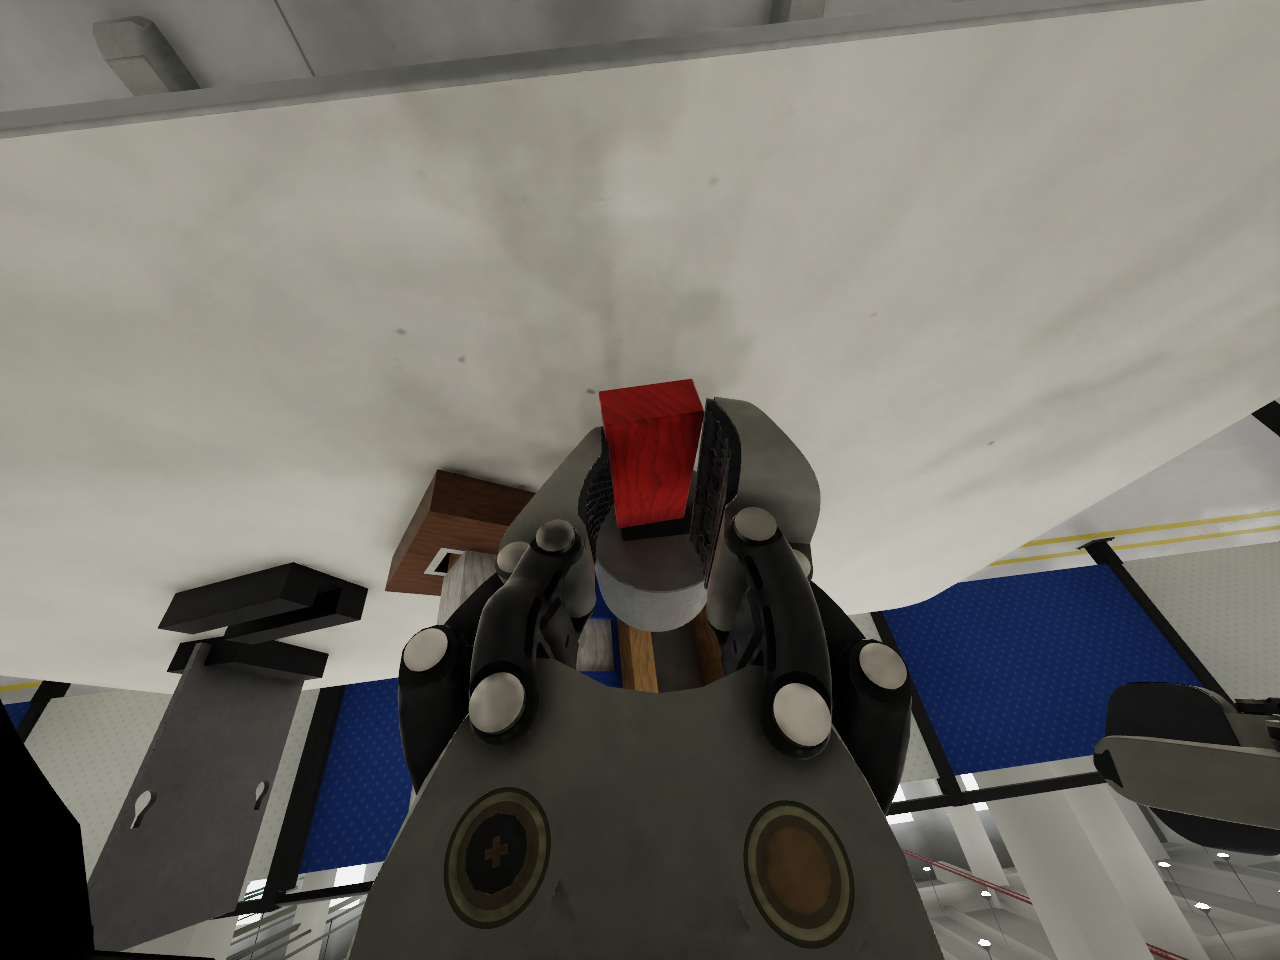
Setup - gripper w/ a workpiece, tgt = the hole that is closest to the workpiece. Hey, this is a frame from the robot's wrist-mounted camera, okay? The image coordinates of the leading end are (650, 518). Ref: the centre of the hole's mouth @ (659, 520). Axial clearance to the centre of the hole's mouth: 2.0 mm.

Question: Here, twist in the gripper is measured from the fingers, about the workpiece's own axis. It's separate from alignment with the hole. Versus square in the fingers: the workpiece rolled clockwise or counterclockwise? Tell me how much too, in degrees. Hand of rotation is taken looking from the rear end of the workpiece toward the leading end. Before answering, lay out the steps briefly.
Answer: Across its leading end, its midline runs from (617, 523) to (682, 513)
Square in the fingers, that would run from (616, 517) to (683, 519)
So it's rolled about 12° counterclockwise
Final answer: 12° counterclockwise

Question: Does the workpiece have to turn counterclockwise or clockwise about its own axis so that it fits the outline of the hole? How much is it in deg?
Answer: 3° clockwise

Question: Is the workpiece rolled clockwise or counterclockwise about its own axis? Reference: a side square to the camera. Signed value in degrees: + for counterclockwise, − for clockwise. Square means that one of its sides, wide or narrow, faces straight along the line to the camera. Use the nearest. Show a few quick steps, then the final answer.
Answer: Across its leading end, its midline runs from (617, 523) to (682, 513)
Square to the camera, that would run from (616, 518) to (683, 518)
So it's rolled about 11° counterclockwise
Final answer: 11

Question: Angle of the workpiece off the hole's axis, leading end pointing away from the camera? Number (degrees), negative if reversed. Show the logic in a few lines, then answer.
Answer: If it were straight, the workpiece would be seen about 28° from end-on
It's seen about 29° from end-on
Its rear end leans 29 - 28 = 1° farther from the camera, so its leading end points closer to the camera
Final answer: -1

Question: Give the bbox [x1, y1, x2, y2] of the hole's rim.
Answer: [618, 500, 701, 541]

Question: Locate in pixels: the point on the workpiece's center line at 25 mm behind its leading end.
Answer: (650, 485)

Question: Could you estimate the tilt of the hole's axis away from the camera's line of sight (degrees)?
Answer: 28

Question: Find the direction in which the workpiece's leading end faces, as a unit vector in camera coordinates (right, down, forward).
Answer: [0.02, 0.56, 0.83]

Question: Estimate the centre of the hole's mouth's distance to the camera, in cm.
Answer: 17.4 cm

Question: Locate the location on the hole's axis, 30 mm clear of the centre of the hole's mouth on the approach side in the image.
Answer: (662, 481)

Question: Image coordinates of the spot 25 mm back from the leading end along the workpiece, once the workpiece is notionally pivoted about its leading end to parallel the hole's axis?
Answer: (651, 486)

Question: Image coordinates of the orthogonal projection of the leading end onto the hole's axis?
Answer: (659, 518)

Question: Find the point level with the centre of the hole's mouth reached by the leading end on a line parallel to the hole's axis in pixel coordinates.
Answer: (650, 520)

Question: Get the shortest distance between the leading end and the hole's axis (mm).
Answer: 3.8
